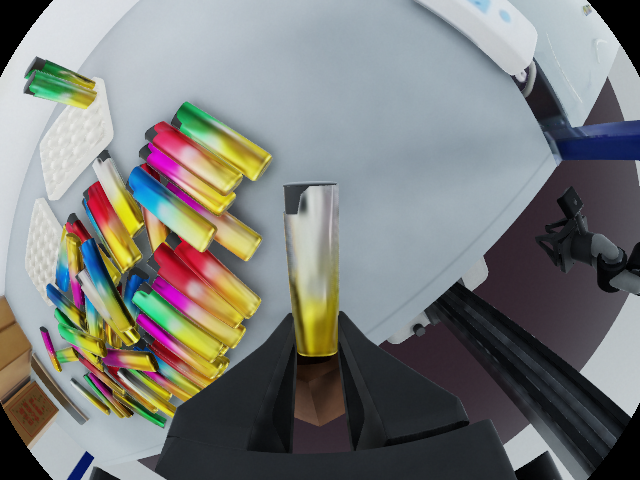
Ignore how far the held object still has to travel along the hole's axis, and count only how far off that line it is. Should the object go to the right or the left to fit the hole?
It should go to the left.
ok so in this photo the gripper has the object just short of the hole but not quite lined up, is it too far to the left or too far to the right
too far to the right
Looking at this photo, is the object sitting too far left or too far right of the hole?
It's sitting too far right.
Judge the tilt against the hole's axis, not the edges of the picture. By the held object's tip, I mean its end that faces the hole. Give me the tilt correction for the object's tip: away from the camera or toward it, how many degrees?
Toward the camera, 8°
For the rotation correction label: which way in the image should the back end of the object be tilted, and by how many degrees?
Left, 5°
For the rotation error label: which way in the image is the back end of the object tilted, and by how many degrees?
Right, 5°
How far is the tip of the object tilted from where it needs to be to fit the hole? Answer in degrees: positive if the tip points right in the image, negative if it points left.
-5°
